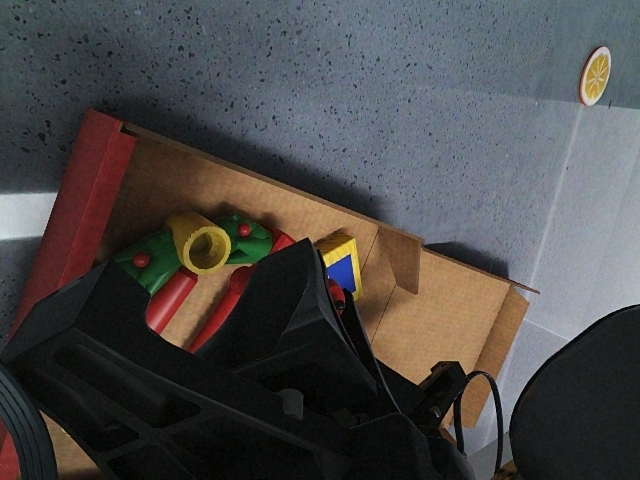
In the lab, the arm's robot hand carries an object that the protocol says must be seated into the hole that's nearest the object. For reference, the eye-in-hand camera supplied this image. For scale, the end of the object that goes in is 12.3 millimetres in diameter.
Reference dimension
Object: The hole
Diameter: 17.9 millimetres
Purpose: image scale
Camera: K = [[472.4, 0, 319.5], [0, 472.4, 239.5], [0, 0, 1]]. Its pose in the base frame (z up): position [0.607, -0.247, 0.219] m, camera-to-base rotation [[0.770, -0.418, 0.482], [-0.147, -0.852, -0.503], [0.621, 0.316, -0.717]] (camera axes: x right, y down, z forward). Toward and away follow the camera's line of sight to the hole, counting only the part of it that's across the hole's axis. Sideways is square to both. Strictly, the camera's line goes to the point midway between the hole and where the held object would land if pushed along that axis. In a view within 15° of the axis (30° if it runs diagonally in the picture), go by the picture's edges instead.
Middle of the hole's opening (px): (208, 250)
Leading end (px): (241, 280)
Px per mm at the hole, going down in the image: 2.2
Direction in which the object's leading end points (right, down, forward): [-0.70, -0.09, 0.71]
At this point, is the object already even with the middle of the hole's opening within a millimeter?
No
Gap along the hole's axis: 32.2 mm
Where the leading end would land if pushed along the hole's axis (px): (206, 253)
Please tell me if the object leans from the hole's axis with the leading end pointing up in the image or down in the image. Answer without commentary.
Down
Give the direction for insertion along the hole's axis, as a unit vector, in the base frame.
[0.00, 0.00, -1.00]
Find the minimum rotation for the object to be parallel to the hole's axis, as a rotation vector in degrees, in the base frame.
[11, -9, 0]
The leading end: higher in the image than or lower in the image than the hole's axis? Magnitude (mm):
Lower, 1.7 mm
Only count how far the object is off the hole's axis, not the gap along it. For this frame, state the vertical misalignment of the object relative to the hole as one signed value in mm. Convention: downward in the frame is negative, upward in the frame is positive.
-1.7 mm
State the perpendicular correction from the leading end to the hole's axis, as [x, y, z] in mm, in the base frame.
[1.3, 1.2, 0.0]
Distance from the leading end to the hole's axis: 1.8 mm
